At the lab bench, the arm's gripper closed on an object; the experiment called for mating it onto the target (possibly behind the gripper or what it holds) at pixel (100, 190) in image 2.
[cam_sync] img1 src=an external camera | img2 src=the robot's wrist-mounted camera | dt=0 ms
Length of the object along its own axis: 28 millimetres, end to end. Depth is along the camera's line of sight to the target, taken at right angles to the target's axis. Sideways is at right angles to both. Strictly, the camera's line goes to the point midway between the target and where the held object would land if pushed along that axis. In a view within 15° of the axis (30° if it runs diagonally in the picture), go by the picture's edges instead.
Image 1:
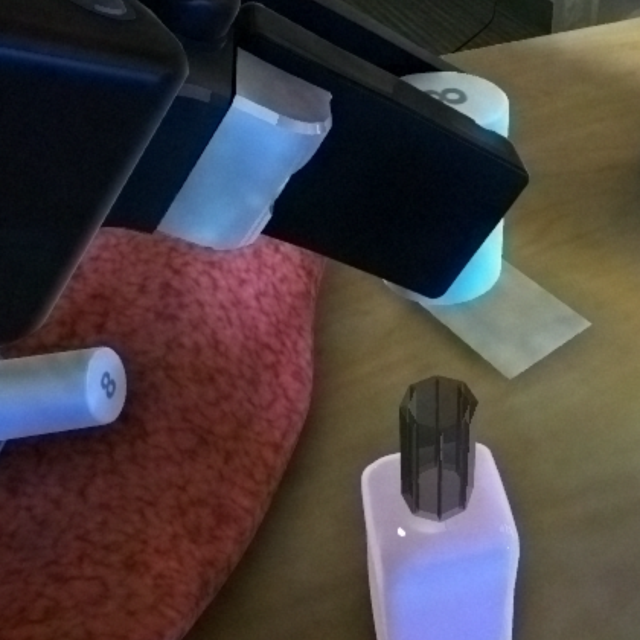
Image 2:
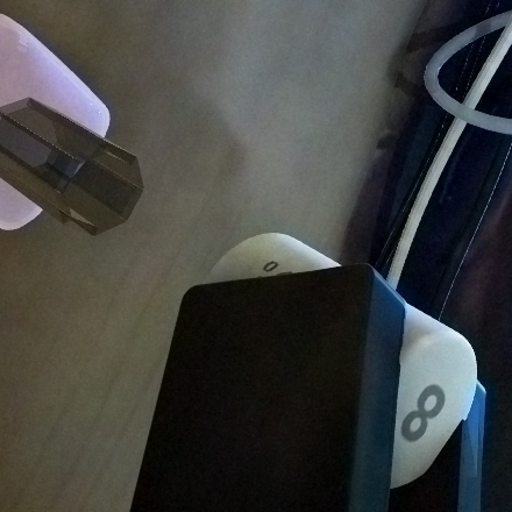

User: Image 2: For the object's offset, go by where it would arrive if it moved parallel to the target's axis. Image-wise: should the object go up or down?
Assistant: Up
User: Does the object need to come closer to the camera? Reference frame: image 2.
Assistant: Yes.
